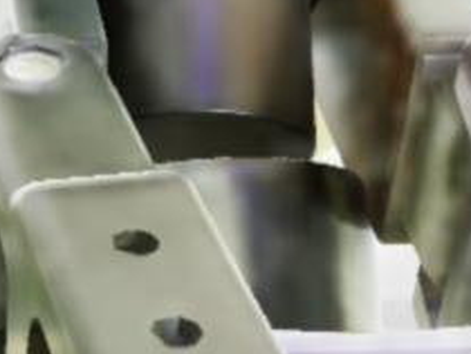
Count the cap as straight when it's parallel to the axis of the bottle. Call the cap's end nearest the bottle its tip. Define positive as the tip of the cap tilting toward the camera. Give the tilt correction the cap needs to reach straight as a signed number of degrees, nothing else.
-7
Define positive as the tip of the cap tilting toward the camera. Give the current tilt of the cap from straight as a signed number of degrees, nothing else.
7
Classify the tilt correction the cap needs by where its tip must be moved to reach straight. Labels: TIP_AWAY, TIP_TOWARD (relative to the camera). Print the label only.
TIP_AWAY
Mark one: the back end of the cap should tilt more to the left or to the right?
left
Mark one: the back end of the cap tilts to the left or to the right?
right
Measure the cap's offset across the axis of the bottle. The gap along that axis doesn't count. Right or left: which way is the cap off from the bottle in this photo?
It's off to the right.
